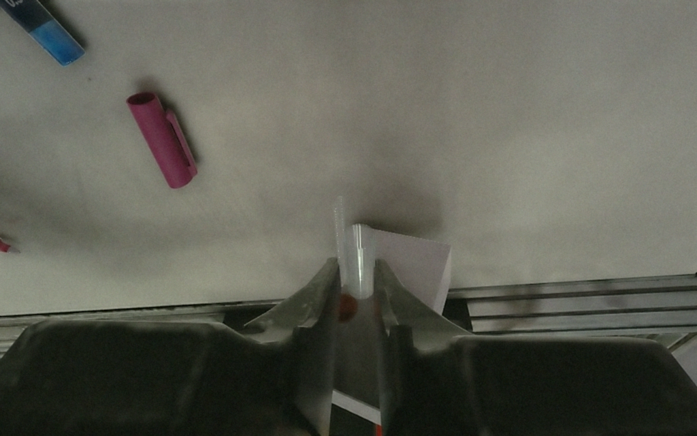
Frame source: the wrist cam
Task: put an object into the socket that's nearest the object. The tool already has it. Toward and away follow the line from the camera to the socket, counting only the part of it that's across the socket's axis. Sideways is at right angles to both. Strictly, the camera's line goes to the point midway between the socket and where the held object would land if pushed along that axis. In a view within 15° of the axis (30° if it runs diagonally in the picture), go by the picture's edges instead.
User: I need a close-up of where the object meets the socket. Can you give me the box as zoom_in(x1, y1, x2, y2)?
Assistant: zoom_in(290, 190, 440, 340)
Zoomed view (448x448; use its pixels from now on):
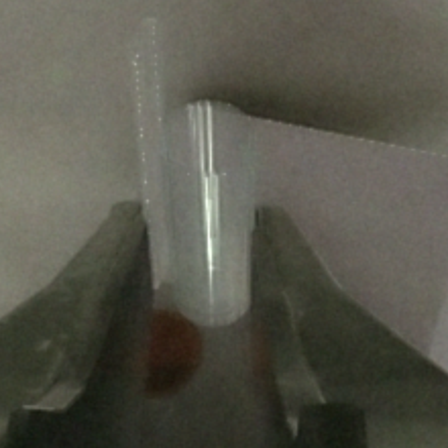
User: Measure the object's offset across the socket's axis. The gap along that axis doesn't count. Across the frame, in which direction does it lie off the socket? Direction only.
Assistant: right
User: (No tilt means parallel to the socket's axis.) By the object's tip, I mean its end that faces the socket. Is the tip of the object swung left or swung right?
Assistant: It's swung left.
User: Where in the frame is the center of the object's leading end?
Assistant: [202, 287]
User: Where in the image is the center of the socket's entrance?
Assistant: [144, 349]
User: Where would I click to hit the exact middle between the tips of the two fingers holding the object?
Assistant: [200, 204]
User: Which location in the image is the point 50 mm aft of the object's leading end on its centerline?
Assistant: [192, 53]
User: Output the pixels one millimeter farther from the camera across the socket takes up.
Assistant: 5.7
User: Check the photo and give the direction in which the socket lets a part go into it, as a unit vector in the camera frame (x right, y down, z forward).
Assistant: [0.21, 0.67, 0.71]
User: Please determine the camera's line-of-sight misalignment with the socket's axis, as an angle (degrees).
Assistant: 31°
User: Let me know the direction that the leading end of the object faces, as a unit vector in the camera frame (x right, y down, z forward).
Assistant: [0.04, 0.68, 0.73]
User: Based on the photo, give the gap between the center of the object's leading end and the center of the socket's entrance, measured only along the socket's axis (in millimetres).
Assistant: 9.2 mm
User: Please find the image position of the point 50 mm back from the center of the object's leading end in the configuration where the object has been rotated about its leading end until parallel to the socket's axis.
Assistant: [119, 61]
